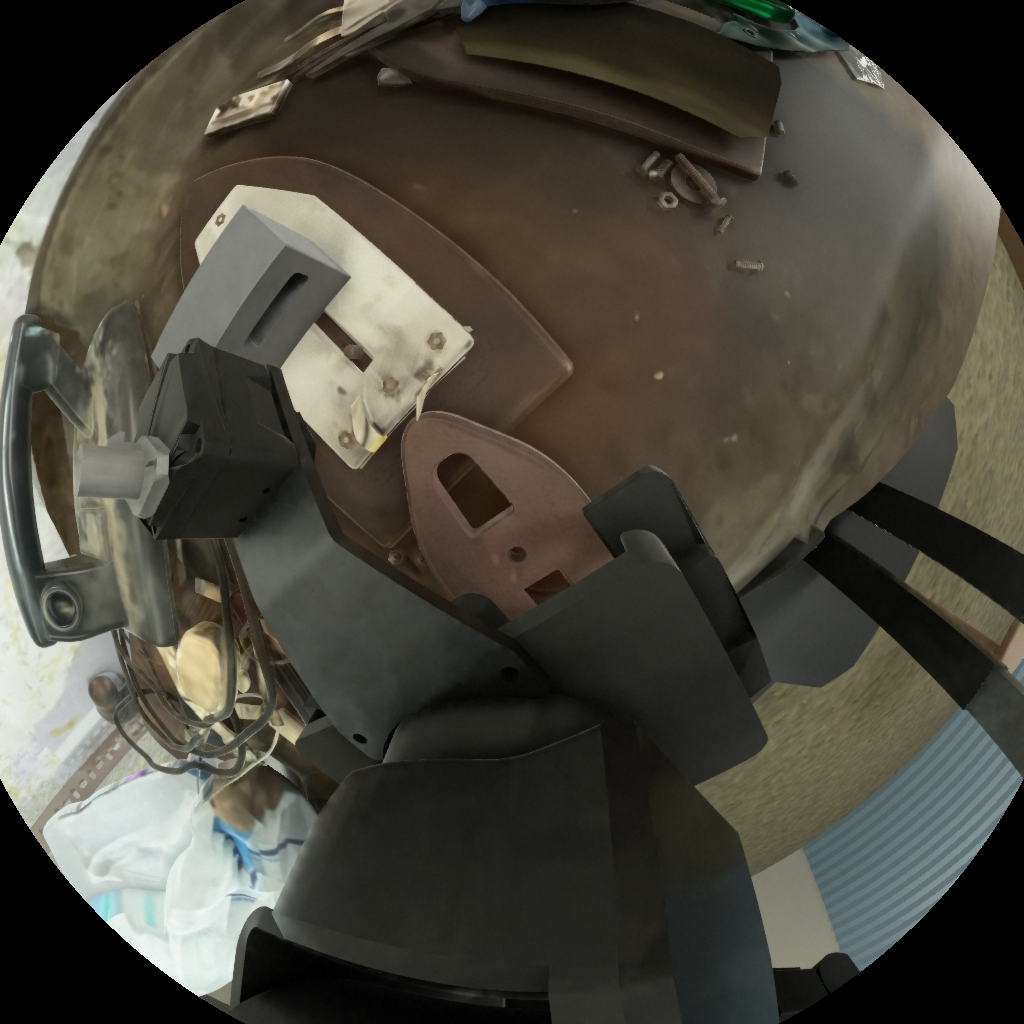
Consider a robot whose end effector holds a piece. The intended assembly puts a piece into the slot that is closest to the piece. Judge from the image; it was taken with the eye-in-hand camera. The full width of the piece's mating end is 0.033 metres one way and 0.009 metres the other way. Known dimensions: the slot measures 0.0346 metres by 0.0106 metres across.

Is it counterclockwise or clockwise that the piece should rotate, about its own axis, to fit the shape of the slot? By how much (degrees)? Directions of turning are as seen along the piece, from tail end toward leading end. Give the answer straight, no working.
counterclockwise, 1°
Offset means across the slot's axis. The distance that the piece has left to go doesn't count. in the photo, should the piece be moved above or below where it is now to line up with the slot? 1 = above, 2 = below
2
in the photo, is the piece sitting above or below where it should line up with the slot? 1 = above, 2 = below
1
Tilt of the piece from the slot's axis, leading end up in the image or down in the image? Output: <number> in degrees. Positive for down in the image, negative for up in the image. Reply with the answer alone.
-7
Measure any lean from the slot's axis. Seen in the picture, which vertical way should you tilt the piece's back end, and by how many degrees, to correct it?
Up, 7°
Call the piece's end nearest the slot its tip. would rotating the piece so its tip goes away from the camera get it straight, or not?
yes
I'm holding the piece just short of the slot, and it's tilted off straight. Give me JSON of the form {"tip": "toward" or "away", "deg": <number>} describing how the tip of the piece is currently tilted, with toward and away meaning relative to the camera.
{"tip": "toward", "deg": 4}
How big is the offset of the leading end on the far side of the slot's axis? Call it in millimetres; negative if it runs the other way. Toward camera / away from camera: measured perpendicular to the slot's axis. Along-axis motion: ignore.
18.7
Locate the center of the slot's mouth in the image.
(274, 311)
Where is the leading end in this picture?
(414, 417)
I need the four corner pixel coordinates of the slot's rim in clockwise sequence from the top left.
(295, 271), (309, 277), (257, 347), (241, 346)
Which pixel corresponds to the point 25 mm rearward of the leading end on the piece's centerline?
(453, 468)
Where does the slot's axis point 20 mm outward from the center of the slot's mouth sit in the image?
(304, 342)
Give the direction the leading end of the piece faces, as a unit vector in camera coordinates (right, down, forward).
[-0.58, -0.77, -0.26]
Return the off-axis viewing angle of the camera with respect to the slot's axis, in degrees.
57°
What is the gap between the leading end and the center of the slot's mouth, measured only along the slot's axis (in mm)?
66.9 mm
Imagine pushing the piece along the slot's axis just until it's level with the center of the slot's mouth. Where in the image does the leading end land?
(307, 310)
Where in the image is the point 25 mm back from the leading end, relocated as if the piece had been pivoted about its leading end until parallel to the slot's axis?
(459, 462)
